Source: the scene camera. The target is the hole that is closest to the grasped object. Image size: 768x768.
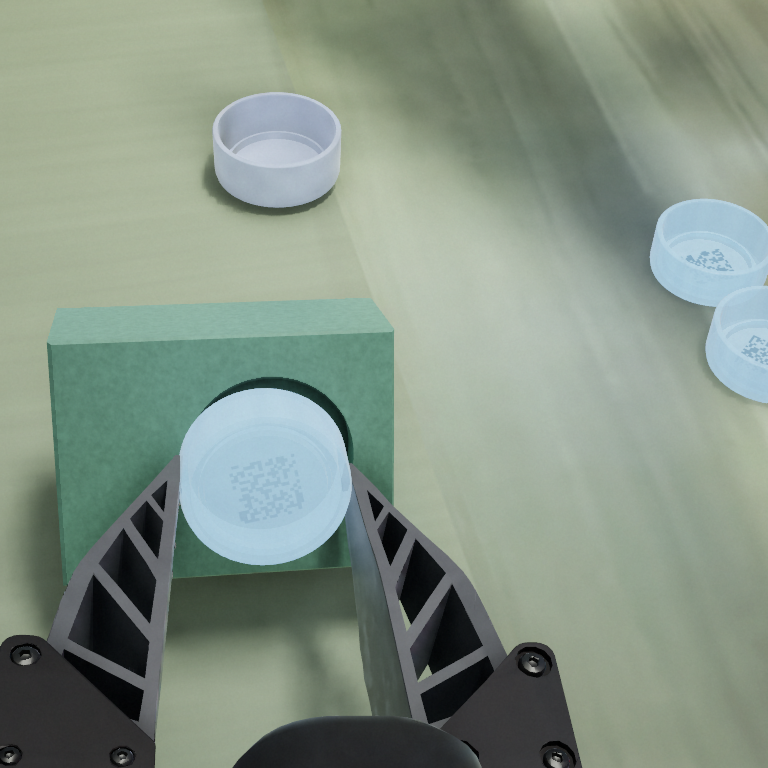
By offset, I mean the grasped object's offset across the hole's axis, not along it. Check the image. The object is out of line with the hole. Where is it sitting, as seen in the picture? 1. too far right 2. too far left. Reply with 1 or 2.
2
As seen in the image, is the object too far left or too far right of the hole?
Too far left
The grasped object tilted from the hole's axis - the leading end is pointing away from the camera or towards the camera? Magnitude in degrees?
towards, 8°
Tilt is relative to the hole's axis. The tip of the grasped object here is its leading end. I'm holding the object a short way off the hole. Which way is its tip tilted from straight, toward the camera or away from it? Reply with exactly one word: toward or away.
toward
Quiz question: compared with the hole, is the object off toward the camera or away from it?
Toward it
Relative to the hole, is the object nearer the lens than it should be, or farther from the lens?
Nearer
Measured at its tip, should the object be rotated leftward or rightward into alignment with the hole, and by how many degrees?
Leftward, 3°
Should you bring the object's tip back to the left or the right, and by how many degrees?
The left, 3°
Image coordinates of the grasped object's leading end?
[263, 463]
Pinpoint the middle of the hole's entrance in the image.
[270, 457]
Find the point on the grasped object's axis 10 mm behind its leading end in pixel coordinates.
[266, 487]
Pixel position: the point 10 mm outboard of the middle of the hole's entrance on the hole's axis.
[274, 474]
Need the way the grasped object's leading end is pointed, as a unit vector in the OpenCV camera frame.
[-0.14, -0.41, 0.90]
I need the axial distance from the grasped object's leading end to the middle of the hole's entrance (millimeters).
3.8 mm
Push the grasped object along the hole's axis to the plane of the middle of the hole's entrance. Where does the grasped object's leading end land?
[261, 457]
